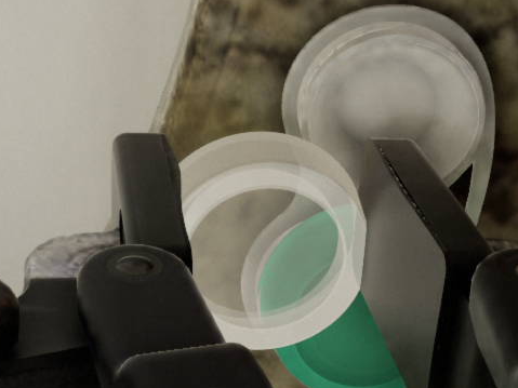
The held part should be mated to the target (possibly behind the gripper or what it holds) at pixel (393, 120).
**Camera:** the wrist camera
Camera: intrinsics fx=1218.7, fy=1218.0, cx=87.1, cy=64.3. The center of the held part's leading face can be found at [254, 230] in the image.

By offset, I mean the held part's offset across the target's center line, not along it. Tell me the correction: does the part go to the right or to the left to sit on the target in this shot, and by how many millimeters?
To the right, 23.9 millimeters
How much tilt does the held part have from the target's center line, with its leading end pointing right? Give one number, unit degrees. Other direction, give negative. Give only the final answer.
-5
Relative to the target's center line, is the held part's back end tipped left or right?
right
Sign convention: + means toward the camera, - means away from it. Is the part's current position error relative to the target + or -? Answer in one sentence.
The error is -.
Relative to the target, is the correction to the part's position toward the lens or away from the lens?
Toward the lens
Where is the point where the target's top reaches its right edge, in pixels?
[485, 95]
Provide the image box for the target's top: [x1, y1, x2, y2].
[301, 35, 485, 201]
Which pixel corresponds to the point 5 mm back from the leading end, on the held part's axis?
[260, 246]
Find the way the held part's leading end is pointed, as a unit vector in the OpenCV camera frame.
[-0.03, -0.34, 0.94]
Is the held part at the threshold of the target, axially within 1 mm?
no
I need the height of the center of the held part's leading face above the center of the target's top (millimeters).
8.8 mm
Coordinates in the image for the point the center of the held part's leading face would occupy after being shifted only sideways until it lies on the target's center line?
[404, 145]
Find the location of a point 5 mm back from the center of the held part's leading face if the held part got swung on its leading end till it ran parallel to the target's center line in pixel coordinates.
[257, 247]
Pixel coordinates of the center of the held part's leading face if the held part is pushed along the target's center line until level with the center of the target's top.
[250, 202]
